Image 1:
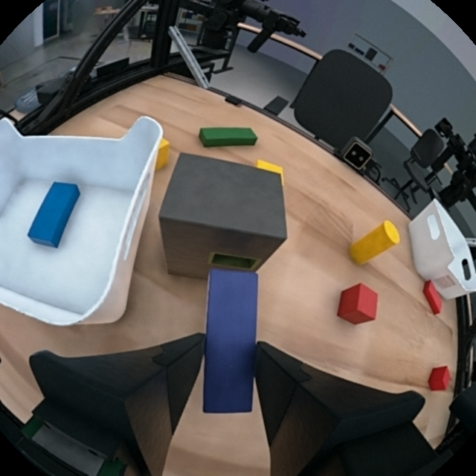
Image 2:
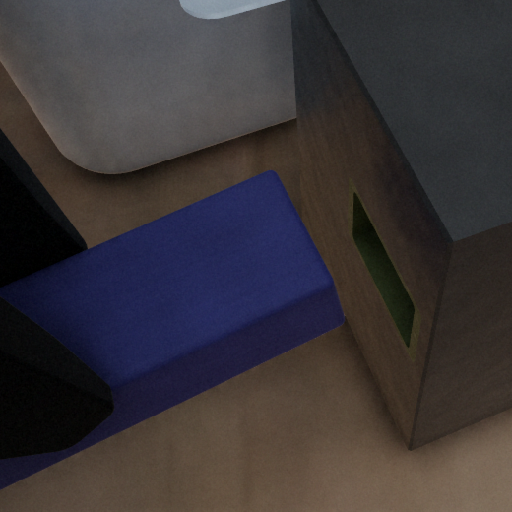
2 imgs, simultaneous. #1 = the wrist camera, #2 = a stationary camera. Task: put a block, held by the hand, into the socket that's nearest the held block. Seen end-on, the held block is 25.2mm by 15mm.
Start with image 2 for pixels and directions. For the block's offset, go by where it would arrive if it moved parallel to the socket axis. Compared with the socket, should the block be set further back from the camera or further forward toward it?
Further back
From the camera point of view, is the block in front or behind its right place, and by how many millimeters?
In front, 9.0 mm
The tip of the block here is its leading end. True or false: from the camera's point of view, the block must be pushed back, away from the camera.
True
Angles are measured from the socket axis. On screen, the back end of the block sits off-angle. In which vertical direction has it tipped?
Down
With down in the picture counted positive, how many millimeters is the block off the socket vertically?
-8.0 mm
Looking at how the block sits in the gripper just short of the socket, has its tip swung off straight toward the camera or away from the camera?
Its tip has swung 6° toward the camera.
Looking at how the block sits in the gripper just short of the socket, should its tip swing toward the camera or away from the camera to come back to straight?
Its tip should swing 6° away from the camera.
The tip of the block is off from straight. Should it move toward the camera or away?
away
